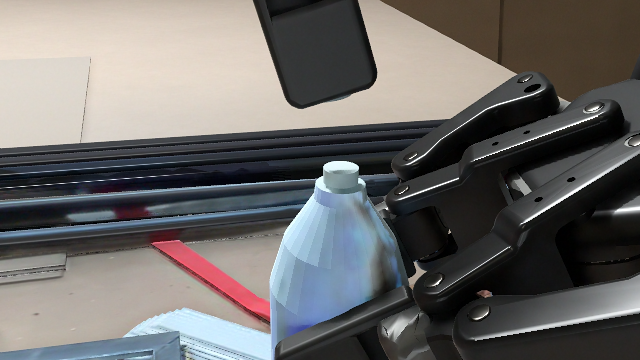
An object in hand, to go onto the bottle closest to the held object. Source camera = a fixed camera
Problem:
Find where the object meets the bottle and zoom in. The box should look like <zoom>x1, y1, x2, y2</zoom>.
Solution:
<zoom>240, 50, 390, 200</zoom>
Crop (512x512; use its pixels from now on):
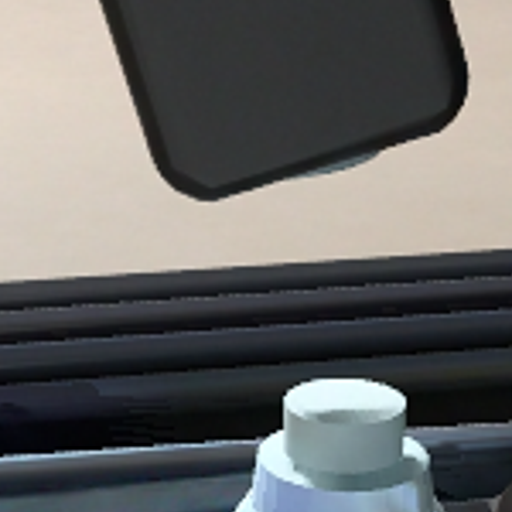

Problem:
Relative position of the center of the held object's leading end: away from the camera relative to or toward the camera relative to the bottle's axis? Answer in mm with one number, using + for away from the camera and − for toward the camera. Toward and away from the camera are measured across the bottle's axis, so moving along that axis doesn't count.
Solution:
0.6

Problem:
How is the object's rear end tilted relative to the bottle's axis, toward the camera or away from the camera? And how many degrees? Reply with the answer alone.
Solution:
away, 1°

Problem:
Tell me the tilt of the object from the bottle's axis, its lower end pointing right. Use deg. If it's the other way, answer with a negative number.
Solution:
8

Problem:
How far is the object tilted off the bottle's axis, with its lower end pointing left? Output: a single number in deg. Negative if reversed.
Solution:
-8
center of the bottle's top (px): [344, 401]
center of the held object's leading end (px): [291, 155]
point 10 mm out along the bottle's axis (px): [349, 272]
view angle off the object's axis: 75°
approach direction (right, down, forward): [-0.02, 0.92, 0.40]
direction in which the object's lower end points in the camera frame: [0.11, 0.92, 0.37]
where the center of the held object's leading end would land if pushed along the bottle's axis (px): [286, 396]
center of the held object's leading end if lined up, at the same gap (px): [353, 159]
